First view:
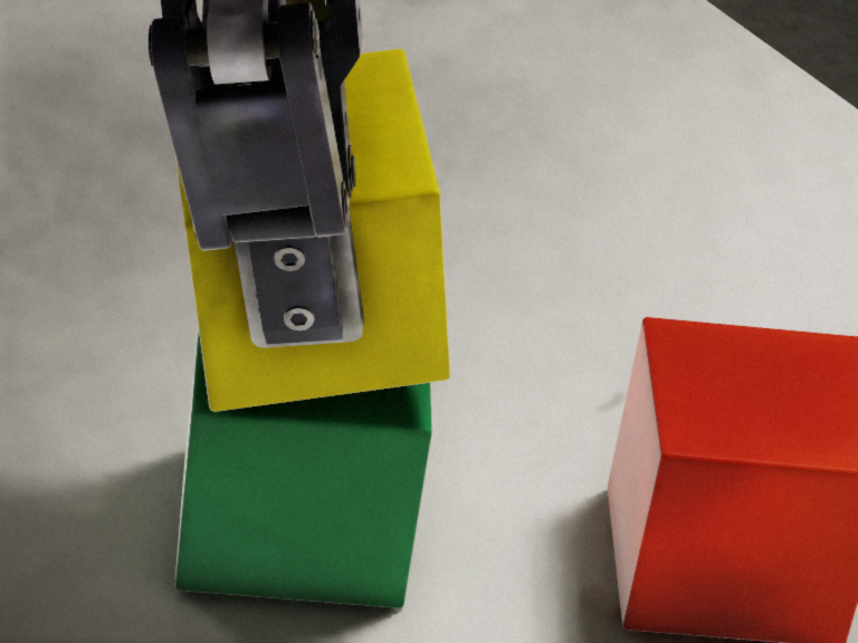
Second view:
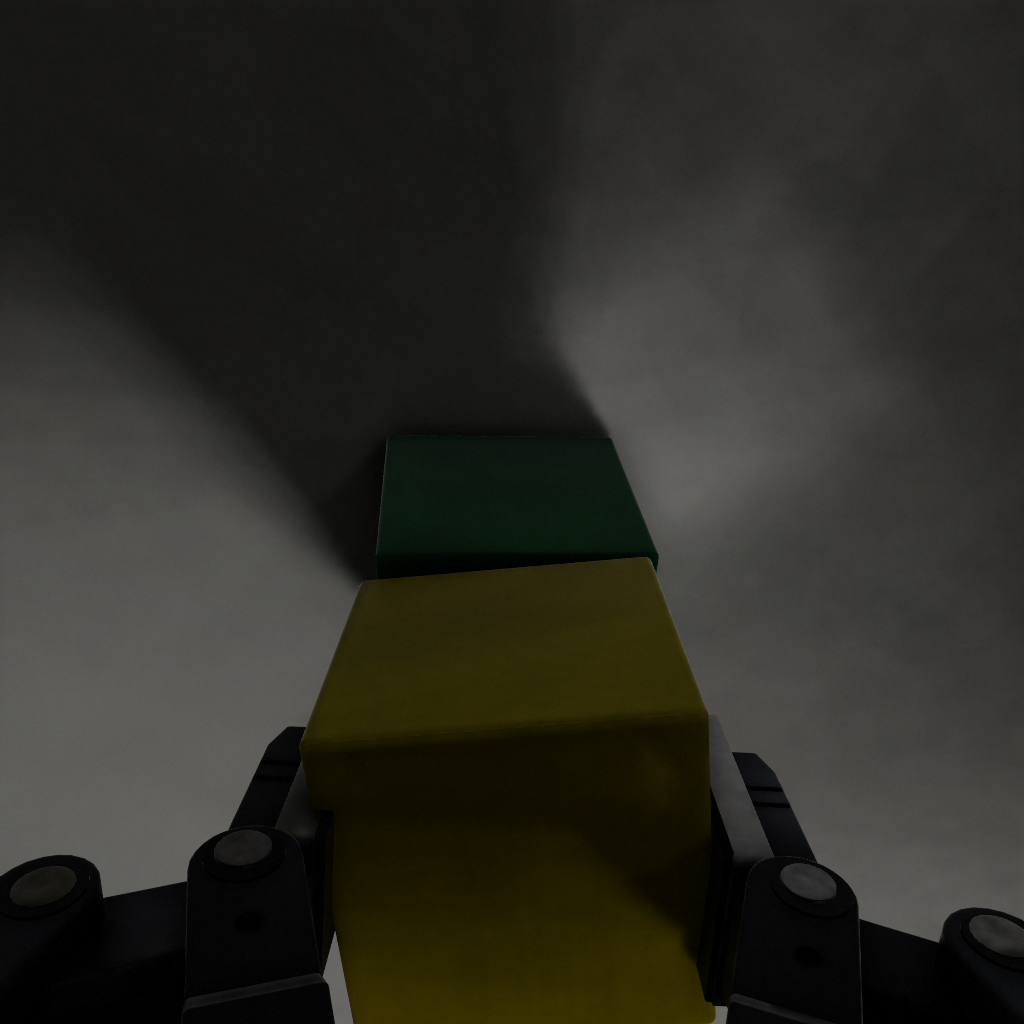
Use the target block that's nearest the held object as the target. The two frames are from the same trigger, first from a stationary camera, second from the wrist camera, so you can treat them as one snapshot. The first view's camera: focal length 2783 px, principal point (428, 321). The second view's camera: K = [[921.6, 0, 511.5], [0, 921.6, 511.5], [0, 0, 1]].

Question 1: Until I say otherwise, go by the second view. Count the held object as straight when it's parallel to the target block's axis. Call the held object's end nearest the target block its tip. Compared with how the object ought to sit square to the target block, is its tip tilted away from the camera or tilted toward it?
Away from the camera
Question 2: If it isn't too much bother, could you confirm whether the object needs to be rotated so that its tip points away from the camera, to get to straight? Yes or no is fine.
No
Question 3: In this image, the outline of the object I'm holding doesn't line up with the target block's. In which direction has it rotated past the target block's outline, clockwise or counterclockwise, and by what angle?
Counterclockwise, 8°.
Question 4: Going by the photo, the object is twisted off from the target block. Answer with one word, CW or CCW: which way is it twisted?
CCW
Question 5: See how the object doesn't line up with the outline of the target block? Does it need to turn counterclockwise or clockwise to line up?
clockwise
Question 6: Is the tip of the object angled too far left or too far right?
Too far right
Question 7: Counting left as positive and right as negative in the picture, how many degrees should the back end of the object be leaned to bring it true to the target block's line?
-3°
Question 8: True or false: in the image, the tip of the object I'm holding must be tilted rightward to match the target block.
False
